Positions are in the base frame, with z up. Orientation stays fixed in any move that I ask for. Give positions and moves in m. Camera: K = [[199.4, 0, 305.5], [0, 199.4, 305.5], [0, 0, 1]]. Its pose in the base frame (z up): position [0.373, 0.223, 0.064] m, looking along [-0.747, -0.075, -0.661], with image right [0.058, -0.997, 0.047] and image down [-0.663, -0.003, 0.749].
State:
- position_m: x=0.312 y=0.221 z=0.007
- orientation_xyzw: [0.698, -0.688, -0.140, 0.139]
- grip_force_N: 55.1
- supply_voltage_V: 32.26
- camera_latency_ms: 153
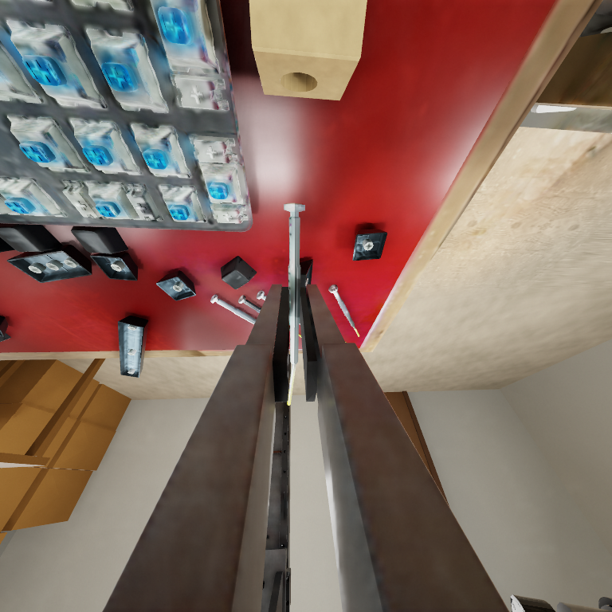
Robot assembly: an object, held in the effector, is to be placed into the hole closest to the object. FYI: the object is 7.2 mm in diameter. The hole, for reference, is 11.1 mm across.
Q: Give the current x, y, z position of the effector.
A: x=0.312 y=0.221 z=0.007

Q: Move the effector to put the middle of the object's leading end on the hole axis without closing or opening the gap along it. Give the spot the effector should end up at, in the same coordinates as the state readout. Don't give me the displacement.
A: x=0.309 y=0.220 z=-0.001

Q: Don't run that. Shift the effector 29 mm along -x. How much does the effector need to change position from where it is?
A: x=-0.029 y=0.000 z=0.000
